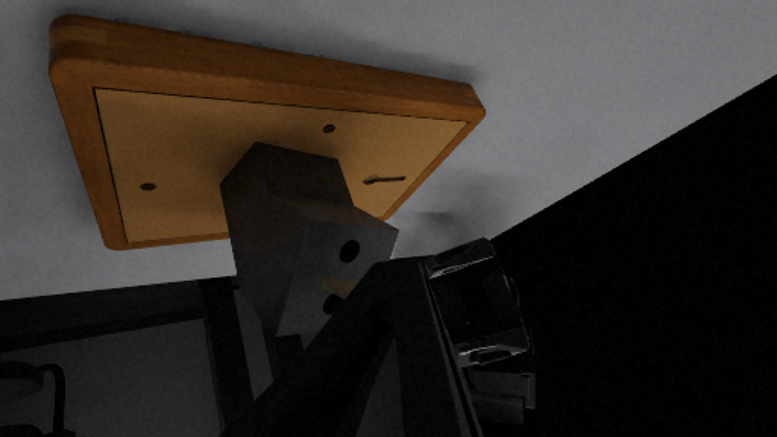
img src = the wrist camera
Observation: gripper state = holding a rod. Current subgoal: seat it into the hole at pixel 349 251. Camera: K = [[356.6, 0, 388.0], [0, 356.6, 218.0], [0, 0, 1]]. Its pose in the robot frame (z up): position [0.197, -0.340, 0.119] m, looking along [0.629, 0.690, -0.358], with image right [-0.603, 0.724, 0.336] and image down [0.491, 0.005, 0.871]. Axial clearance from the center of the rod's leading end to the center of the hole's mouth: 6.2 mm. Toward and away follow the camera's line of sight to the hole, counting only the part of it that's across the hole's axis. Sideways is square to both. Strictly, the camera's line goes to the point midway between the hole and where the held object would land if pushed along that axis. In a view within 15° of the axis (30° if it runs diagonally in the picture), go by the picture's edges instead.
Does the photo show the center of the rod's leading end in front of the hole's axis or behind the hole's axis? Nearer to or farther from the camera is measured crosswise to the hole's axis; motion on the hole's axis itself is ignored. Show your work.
Leading end at (327, 281), hole at (349, 251)
Gap along the axis ≈ 6.2 mm
Pushed straight in, it lands at (317, 273)
Its miss has a component of 11.5 px toward the viewer
Scale that way ≈ 2.04 px/mm
Offset = 11.5 / 2.04 = 5.6 mm
So: In front
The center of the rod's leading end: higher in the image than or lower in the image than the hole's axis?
Lower
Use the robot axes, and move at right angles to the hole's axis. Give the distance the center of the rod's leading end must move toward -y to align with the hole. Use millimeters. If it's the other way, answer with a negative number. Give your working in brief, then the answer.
Move toward the bottom of the picture ≈ -13.0 mm, along [0.63, -0.56, 0.54]
Move away from the viewer ≈ 5.7 mm, along [0.42, 0.83, 0.37]
y: -13.0 × -0.56 + 5.7 × 0.83 = 12.0 mm
So: -12.0
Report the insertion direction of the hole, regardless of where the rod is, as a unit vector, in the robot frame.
[0.66, 0.00, -0.75]
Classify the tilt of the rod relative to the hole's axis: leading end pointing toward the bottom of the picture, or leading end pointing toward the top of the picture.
Down
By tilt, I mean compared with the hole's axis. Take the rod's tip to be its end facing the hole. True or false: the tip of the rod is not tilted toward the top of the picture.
True
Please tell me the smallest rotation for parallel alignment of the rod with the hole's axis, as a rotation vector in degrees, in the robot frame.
[6, 9, 5]
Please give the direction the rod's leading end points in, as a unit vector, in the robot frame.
[0.76, -0.14, -0.63]
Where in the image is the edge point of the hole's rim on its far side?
(356, 257)
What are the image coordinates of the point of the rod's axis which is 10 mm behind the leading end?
(348, 290)
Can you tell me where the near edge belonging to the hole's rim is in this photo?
(342, 245)
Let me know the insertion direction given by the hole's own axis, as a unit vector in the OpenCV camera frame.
[-0.65, -0.33, 0.68]
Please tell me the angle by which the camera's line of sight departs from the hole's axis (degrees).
44
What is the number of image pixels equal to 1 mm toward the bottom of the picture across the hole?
2.8
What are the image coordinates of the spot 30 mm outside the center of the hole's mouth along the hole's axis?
(405, 290)
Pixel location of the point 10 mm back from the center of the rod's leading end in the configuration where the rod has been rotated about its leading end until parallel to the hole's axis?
(344, 296)
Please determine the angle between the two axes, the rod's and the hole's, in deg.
12
